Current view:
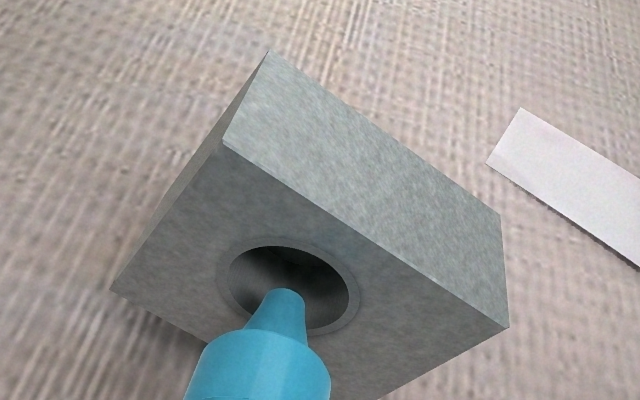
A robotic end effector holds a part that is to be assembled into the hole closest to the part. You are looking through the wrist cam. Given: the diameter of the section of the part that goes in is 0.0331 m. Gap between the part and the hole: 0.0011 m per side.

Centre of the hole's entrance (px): [287, 290]
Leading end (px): [285, 300]
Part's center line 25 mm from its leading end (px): [265, 373]
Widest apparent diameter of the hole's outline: 125 px
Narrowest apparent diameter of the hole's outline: 79 px
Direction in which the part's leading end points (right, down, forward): [0.15, -0.59, 0.80]
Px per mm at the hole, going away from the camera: 2.2
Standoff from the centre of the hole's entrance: 2.0 mm
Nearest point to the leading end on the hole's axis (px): [285, 296]
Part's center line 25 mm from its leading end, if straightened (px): [263, 377]
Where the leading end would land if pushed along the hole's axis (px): [286, 294]

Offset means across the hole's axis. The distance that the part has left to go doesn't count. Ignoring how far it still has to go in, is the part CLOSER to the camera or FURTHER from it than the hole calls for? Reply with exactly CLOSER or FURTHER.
FURTHER

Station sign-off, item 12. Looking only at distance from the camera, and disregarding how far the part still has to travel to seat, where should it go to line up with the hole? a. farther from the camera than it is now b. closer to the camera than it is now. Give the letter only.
b

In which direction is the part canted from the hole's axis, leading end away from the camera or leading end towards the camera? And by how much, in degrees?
Away, 5°

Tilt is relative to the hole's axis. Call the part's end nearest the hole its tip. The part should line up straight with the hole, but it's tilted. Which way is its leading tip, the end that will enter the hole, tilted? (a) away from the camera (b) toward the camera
a
